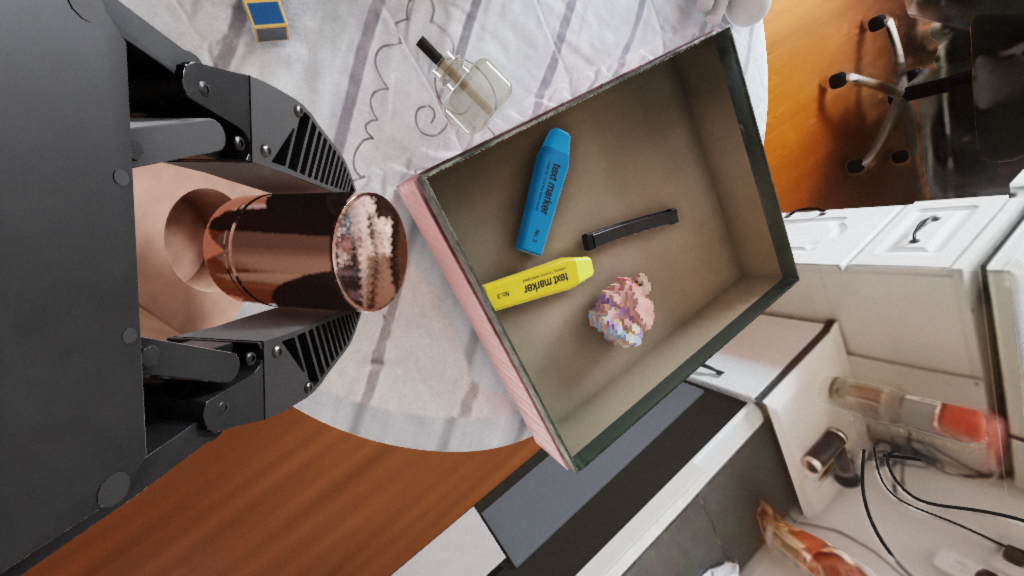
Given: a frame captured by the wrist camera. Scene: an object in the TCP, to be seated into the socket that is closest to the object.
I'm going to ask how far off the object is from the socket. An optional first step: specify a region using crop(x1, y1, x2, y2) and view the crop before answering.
crop(30, 0, 510, 480)
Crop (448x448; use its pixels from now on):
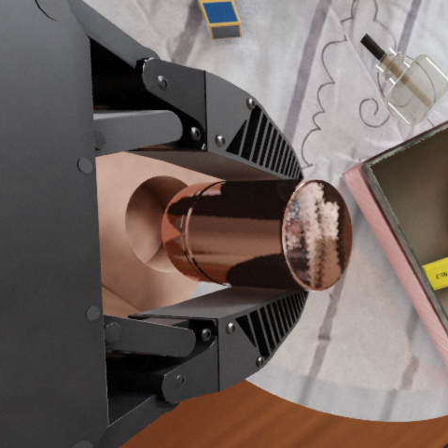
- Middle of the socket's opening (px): [170, 224]
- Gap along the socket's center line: 32.0 mm
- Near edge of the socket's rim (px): [125, 222]
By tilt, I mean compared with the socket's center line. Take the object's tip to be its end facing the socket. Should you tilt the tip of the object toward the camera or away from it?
toward
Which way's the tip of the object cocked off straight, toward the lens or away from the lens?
Away
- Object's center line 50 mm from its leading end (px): [307, 235]
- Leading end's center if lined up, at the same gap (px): [232, 227]
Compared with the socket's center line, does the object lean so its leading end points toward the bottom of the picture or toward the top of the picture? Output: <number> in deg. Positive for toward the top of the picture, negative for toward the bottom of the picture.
-1.1
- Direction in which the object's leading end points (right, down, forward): [-0.95, -0.04, 0.32]
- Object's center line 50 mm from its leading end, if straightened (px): [321, 238]
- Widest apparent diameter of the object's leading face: 101 px
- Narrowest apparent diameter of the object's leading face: 90 px
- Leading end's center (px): [210, 233]
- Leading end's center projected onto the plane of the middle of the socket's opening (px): [143, 230]
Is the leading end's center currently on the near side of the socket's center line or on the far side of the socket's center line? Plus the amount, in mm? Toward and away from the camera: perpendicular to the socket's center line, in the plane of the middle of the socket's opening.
Near side, 13.9 mm
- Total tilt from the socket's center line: 11.1°
